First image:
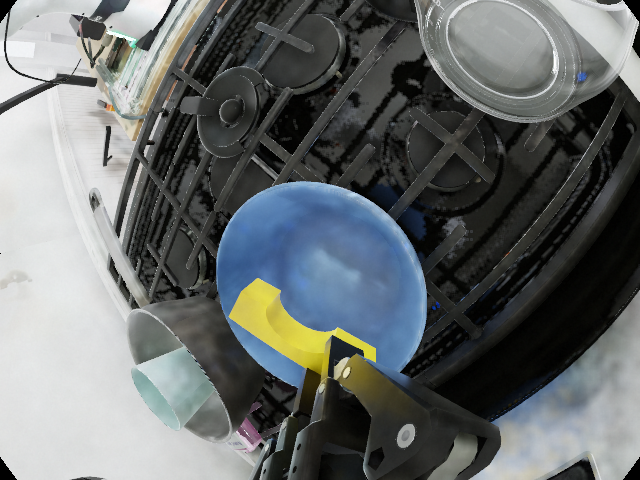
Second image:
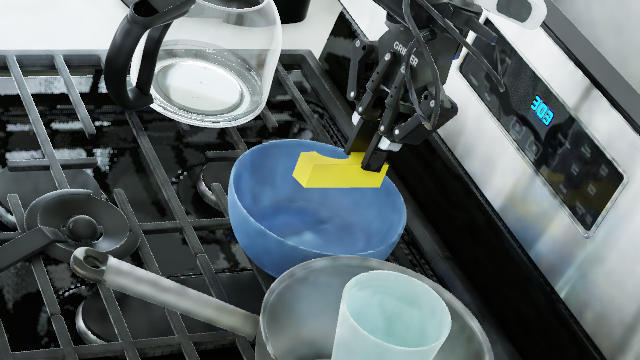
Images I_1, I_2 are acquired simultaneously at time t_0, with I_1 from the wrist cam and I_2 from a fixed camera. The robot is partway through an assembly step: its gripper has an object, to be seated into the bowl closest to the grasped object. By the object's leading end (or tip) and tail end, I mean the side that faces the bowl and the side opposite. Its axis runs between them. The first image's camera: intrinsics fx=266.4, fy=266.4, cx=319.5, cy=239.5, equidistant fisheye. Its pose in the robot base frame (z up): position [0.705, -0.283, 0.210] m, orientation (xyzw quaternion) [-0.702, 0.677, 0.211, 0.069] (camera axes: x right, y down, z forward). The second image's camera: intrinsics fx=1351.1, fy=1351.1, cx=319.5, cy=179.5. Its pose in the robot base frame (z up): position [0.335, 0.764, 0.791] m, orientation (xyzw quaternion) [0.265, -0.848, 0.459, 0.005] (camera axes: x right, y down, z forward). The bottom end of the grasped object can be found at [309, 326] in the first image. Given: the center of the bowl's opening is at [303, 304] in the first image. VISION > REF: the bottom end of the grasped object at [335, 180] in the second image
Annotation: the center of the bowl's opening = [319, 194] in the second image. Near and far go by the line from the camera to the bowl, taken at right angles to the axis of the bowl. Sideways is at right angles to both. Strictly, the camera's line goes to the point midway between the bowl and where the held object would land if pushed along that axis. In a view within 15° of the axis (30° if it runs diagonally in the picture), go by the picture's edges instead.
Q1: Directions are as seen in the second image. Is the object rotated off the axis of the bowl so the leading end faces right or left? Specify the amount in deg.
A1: 3° left
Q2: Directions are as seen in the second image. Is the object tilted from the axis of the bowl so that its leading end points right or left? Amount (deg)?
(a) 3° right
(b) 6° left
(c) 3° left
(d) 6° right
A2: c
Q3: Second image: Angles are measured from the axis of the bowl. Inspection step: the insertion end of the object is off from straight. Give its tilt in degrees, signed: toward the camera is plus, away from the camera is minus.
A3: 11°
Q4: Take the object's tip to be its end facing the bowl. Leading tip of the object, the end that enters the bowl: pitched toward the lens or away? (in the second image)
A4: Toward the lens
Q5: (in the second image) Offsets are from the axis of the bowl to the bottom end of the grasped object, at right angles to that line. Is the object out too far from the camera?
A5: Yes
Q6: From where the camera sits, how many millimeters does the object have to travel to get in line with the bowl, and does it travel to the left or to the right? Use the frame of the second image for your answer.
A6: 10.4 mm, to the left
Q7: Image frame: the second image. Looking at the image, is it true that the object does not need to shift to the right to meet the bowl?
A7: Yes
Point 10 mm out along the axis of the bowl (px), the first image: [296, 310]
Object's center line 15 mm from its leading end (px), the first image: [303, 337]
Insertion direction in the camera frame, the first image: [0.39, -0.19, 0.90]
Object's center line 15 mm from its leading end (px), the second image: [341, 167]
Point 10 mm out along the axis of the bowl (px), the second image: [322, 186]
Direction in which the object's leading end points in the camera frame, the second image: [-0.33, 0.85, 0.41]
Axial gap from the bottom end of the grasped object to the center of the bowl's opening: 0.0145 m
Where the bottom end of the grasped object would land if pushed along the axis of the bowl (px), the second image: [331, 193]
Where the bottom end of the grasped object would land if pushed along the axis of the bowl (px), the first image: [317, 316]
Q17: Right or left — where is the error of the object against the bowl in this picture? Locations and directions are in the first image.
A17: Right
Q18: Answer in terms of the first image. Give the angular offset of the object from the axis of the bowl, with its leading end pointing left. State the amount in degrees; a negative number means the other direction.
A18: 9
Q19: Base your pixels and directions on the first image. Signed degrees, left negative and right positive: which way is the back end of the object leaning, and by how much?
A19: +9°
